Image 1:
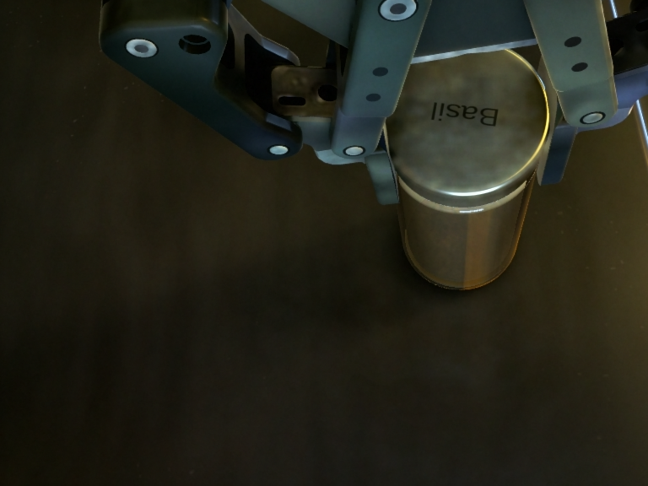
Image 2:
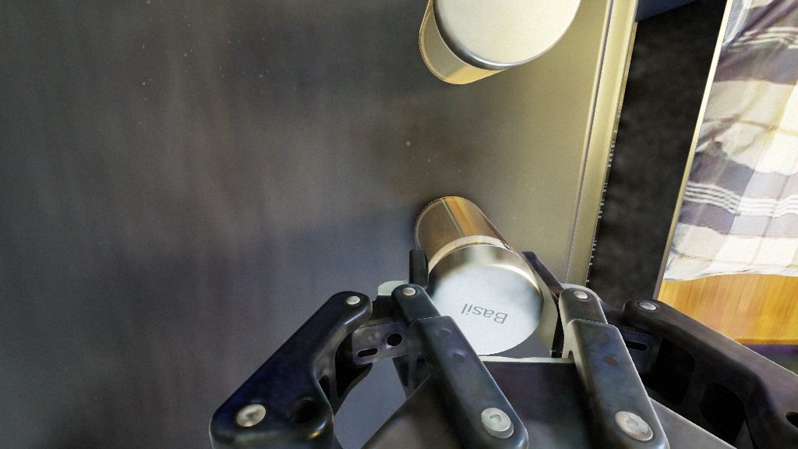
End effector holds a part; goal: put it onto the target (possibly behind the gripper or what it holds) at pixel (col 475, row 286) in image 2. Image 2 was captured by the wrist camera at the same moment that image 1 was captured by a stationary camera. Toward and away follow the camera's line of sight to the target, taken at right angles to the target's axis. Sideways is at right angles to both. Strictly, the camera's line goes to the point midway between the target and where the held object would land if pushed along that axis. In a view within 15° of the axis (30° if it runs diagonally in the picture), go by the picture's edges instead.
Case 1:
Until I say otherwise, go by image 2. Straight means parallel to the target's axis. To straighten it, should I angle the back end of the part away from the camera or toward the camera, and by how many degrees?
Toward the camera, 8 degrees
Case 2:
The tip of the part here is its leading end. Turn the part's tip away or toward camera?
away
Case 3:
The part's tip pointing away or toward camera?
toward
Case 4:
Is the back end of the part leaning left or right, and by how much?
Left, 6°
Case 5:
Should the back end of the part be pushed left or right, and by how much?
Right, 6°
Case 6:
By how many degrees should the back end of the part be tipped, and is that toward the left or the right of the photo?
6°, toward the right.
